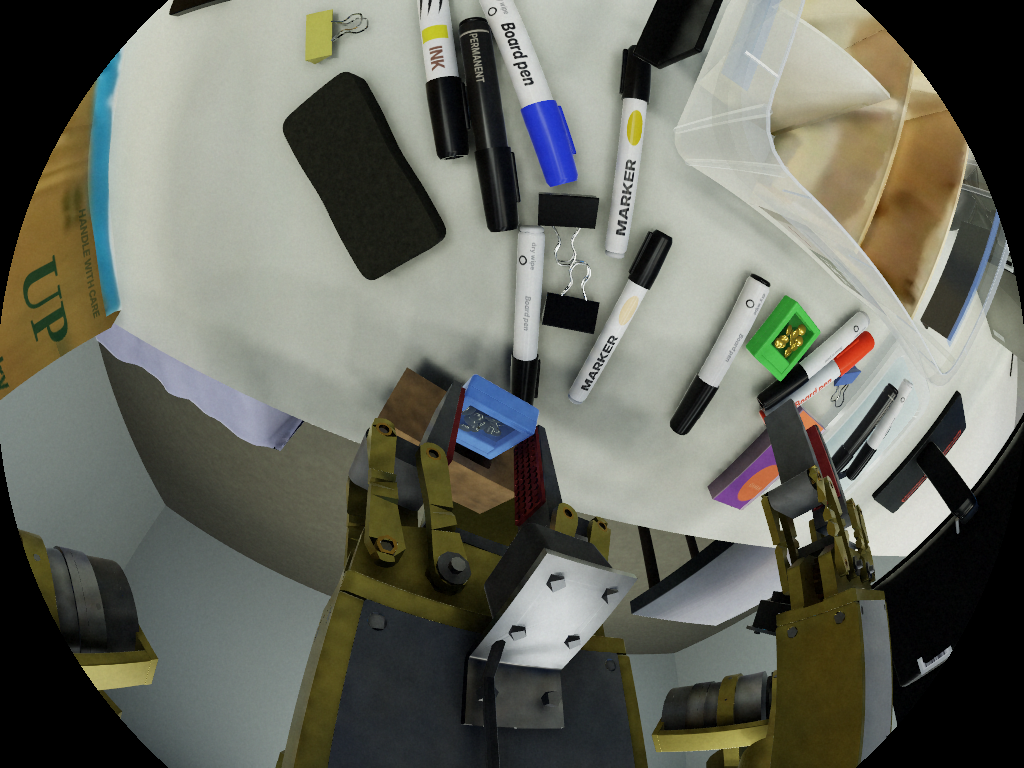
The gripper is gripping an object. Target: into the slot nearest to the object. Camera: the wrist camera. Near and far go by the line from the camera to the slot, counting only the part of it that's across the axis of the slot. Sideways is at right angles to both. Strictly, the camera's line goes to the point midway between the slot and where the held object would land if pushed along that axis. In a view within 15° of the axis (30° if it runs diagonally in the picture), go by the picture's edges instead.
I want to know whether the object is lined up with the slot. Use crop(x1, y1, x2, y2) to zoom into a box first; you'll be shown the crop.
crop(380, 360, 540, 520)
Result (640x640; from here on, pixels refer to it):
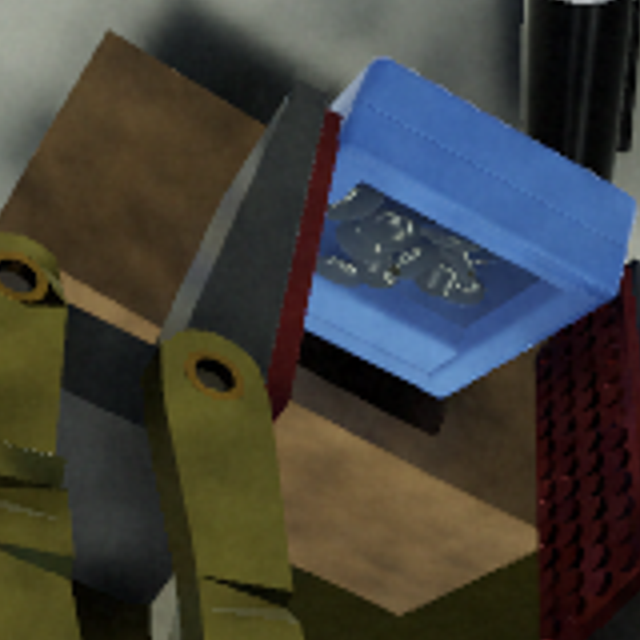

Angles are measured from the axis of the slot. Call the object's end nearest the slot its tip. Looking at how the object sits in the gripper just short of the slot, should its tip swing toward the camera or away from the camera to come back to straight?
Its tip should swing 8.2° toward the camera.

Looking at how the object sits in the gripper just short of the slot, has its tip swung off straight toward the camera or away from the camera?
Its tip has swung 8.2° away from the camera.

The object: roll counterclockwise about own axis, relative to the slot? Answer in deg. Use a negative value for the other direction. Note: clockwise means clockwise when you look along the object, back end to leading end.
+1.4

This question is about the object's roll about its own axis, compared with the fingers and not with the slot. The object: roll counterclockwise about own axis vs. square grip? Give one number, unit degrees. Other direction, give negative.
-0.9

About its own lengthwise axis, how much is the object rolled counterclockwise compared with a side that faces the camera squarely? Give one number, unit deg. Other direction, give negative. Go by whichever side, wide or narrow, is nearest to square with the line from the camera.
+26.7

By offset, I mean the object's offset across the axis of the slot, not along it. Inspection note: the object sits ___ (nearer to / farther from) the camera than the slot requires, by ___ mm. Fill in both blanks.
Farther from, 3.0 mm

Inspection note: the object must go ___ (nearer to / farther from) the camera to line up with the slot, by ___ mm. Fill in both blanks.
Nearer to, 3.0 mm

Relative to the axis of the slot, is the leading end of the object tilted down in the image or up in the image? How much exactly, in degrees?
Up, 1.4 degrees

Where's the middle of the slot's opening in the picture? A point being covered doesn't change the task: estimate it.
[337, 330]

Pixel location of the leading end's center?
[343, 300]

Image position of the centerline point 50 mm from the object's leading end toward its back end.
[486, 184]

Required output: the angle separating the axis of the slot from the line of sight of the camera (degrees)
36.5 degrees

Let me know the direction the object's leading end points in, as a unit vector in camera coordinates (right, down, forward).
[-0.49, 0.43, 0.76]

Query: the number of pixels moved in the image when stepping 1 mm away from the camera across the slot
4.9

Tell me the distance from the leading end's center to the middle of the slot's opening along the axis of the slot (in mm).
2.7 mm

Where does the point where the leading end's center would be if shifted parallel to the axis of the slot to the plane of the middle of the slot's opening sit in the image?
[336, 307]
